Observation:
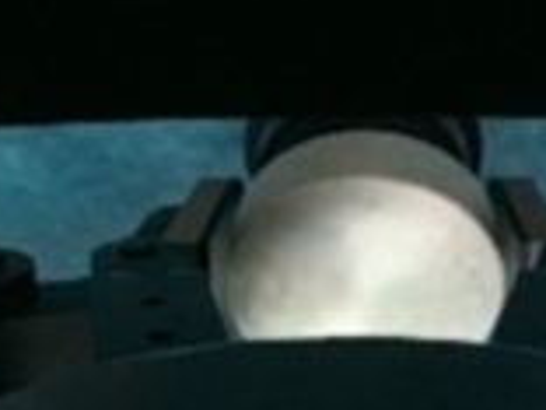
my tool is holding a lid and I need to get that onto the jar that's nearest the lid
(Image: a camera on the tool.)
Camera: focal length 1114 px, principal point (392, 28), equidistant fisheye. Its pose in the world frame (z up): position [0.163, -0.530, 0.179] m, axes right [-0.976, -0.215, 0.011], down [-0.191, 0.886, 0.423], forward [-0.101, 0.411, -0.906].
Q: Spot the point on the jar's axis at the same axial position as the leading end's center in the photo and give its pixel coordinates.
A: (361, 231)
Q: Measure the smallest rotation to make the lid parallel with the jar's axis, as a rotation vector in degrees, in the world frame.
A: [1, 1, 0]
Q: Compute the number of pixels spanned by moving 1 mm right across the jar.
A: 6.4
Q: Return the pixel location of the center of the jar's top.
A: (361, 198)
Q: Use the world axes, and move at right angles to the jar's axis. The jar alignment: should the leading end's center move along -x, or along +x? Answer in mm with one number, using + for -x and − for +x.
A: -1.0
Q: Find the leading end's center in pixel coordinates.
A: (365, 242)
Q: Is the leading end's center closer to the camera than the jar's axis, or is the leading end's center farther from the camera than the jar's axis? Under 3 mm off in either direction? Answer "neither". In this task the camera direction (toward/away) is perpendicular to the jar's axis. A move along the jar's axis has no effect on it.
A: neither
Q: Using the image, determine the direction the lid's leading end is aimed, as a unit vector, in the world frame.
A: [0.01, -0.02, -1.00]
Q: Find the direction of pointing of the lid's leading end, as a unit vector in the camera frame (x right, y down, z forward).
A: [-0.02, -0.44, 0.90]
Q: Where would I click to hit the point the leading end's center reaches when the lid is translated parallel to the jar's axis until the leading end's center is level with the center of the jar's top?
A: (365, 209)
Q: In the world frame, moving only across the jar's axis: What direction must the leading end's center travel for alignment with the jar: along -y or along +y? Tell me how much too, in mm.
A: -y, 1.8 mm
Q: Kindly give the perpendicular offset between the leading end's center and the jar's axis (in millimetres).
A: 2.1 mm
